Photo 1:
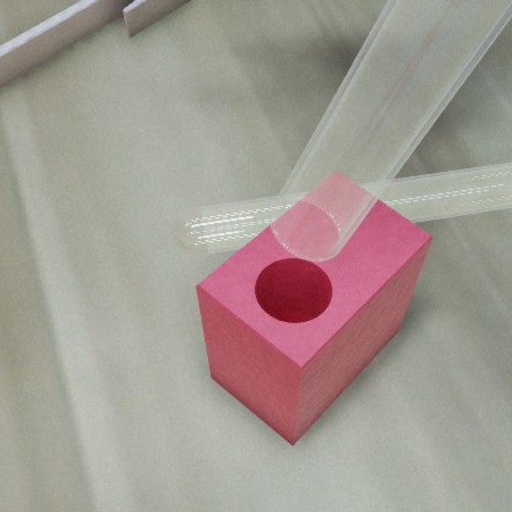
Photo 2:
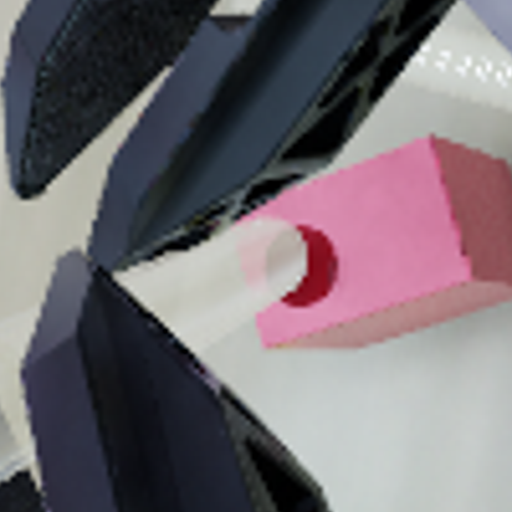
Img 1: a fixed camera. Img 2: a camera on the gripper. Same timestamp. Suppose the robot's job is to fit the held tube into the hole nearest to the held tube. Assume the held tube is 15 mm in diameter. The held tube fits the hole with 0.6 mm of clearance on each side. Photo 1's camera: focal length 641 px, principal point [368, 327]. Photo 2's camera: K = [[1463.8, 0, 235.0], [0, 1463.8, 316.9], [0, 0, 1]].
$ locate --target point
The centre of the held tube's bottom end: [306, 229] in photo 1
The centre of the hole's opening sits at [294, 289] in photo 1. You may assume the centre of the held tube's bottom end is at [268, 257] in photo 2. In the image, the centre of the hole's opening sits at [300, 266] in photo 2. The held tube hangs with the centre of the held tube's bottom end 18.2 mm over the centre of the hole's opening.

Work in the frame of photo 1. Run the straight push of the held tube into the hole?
Not yet. Tilt the held tube's tail end 19.0 deg left and 2.2 deg towards the camera, pivoting on its leading end. Move the held tube 1.5 mm left and 1.9 mm towards the camera. Then slide it straight in.
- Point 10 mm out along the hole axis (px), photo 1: [296, 261]
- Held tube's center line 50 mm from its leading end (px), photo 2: [205, 290]
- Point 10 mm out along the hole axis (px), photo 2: [277, 263]
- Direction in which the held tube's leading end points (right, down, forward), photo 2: [0.21, -0.14, 0.97]
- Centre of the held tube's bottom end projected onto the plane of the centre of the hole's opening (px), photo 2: [311, 263]
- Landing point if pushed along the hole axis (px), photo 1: [301, 282]
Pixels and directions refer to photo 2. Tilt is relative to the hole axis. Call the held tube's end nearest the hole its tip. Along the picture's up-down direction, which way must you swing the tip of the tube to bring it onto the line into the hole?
Downward
